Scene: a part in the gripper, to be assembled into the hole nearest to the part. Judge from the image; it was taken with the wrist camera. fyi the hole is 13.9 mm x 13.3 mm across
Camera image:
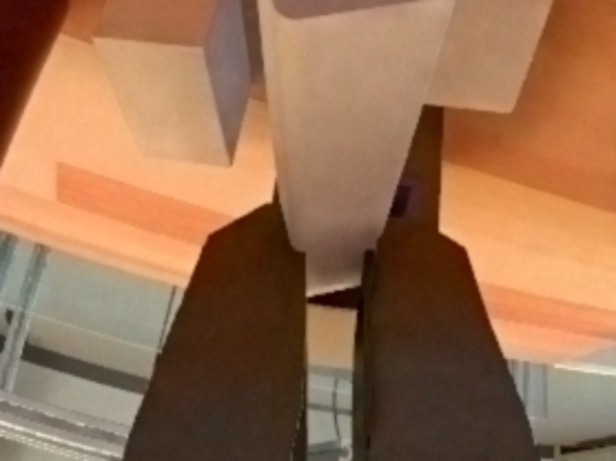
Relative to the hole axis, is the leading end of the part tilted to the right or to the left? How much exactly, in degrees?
0 degrees
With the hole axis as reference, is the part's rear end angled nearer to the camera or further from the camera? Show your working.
Leading end at [325, 259]
50 mm back along its center line: [338, 97]
If it were straight, that would be at [350, 40]
The difference has a component of 55.1 px nearer to the camera
At about 9.54 px/mm, that's 55.1 / 9.54 = 5.8 mm
Its rear end leans asin(5.8 / 50) = 7° that way, so its leading end points further from the camera
Answer: nearer
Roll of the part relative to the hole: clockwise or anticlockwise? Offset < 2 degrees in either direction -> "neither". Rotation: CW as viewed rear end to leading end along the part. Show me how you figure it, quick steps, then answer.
Across its leading end, its midline runs from [290, 266] to [361, 252]
Matched to the hole, that would run from [290, 254] to [361, 264]
So it's rolled about 20° anticlockwise
Answer: anticlockwise
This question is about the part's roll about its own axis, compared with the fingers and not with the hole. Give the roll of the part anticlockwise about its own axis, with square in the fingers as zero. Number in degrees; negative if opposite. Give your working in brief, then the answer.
Across its leading end, its midline runs from [290, 266] to [361, 252]
Square in the fingers, that would run from [289, 258] to [362, 260]
So it's rolled about 14° anticlockwise
Answer: 14
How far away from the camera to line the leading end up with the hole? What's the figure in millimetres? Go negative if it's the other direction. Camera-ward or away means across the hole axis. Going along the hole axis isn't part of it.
9.3
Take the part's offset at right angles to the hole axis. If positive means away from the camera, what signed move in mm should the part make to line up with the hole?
+9.3 mm
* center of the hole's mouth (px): [367, 217]
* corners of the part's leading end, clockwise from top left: [283, 234], [353, 220], [369, 284], [297, 299]
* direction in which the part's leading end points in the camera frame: [-0.10, 0.48, 0.87]
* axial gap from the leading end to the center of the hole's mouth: 2.9 mm
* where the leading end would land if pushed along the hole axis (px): [325, 266]
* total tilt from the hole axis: 7 degrees
